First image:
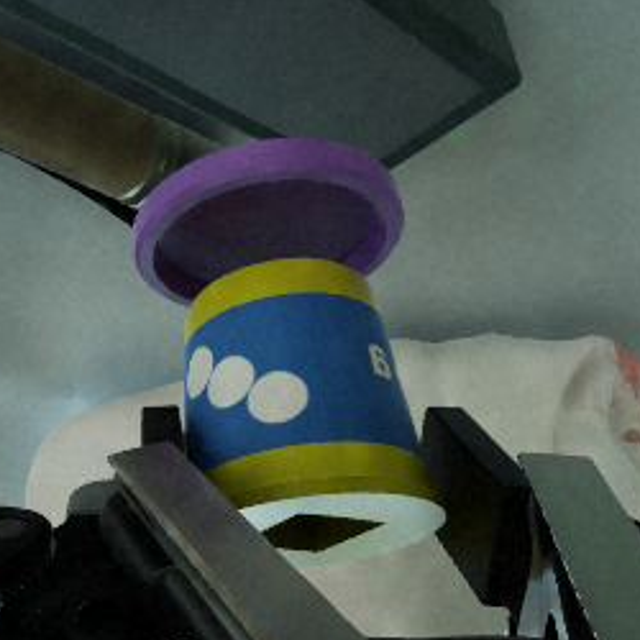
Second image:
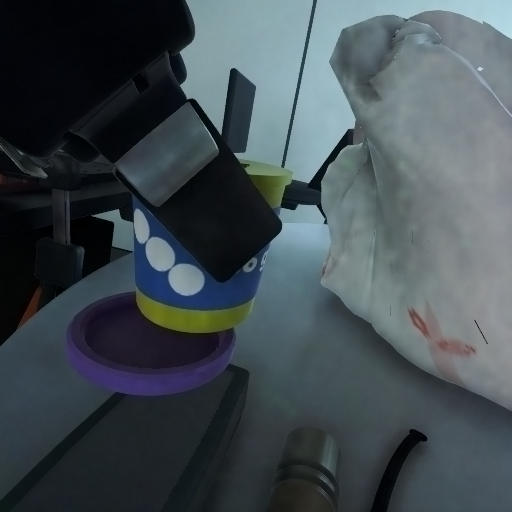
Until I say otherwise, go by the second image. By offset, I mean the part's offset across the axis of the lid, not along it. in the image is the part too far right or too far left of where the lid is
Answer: too far right
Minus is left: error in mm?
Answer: 11.8 mm
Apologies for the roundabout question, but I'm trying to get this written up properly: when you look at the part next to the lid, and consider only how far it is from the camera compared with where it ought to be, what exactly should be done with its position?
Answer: Move it closer to the camera
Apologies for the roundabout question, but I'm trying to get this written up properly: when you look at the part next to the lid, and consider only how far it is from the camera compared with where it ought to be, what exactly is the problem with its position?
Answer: It's too far from the camera
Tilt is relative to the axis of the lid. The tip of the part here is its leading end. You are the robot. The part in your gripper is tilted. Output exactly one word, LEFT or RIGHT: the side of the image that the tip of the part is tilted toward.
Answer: RIGHT
